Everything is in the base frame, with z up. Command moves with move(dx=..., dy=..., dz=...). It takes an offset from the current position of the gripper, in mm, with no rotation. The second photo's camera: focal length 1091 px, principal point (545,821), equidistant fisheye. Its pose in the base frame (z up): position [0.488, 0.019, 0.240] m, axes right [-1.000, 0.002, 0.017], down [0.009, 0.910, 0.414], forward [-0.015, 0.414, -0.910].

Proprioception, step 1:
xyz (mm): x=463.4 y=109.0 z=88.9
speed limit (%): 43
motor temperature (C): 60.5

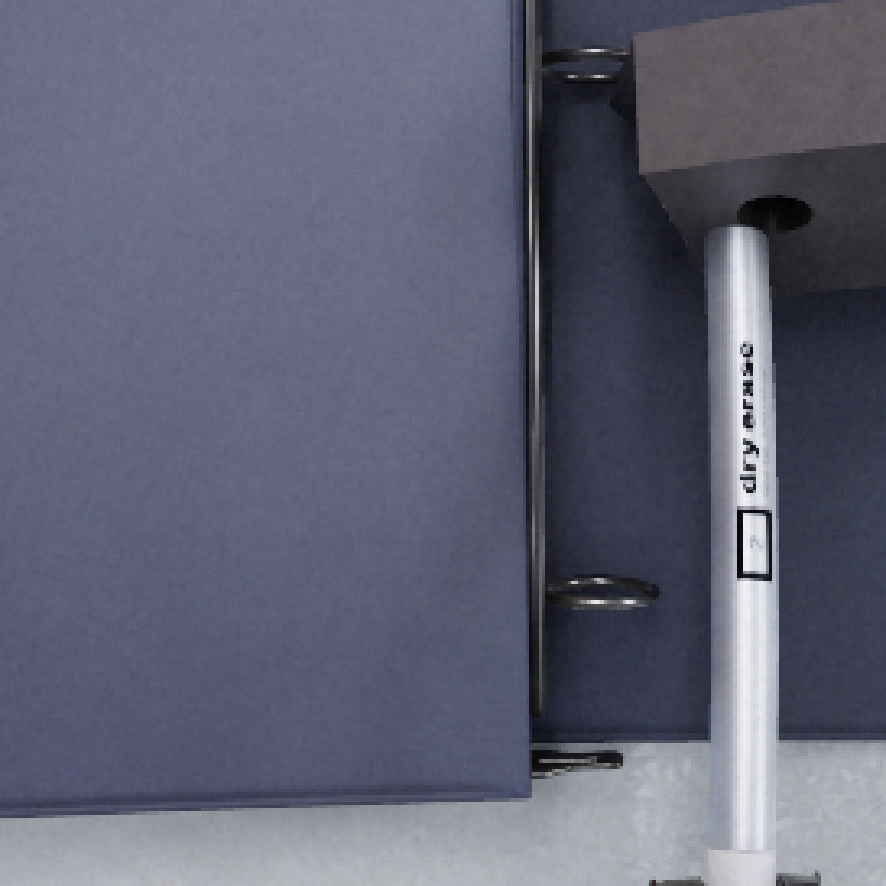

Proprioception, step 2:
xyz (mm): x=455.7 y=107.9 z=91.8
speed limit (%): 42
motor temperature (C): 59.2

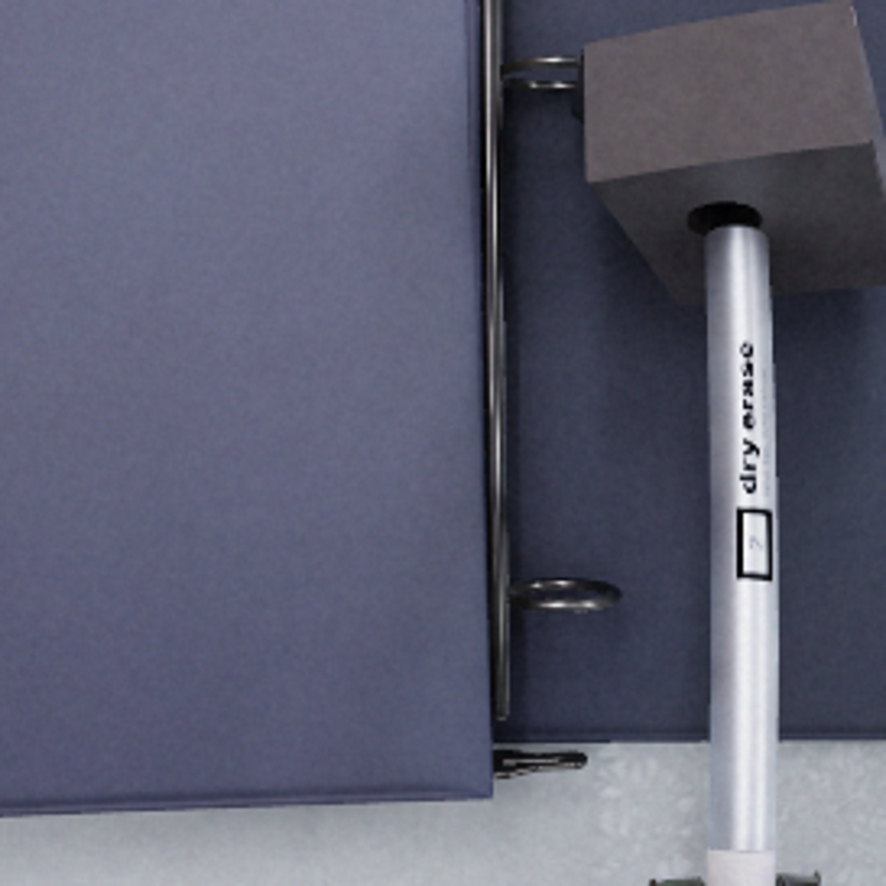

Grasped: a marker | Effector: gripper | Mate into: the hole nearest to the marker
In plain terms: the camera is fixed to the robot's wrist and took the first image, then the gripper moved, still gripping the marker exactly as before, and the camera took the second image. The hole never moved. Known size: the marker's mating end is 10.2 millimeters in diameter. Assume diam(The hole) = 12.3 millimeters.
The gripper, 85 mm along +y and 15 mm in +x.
move(dx=15.0, dy=85.0, dz=0.0)

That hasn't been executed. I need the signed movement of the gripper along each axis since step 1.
x=-7.7 y=-1.1 z=2.9

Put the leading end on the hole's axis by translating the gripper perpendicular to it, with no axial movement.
move(dx=2.6, dy=-1.5, dz=3.6)
